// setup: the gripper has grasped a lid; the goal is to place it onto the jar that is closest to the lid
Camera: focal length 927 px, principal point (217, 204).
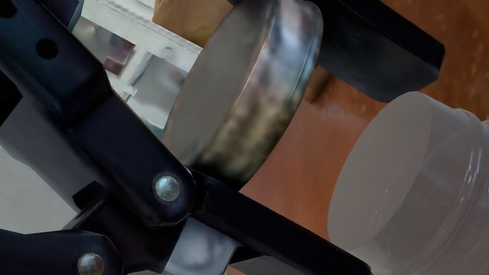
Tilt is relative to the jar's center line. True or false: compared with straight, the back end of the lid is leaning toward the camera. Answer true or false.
true
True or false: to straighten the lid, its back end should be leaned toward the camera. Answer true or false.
false
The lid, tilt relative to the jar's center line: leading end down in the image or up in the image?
down
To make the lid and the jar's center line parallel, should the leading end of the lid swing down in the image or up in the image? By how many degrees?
up, 2 degrees
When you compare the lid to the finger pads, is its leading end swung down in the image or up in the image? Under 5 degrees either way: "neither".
neither
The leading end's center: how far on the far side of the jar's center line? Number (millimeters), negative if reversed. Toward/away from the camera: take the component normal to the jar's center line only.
0.6
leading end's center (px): (257, 105)
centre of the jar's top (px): (375, 170)
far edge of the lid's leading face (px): (230, 91)
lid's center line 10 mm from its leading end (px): (214, 81)
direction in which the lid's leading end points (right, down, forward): [0.84, 0.44, 0.31]
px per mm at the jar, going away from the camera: 1.9
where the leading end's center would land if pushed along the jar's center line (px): (375, 168)
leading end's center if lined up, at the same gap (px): (257, 107)
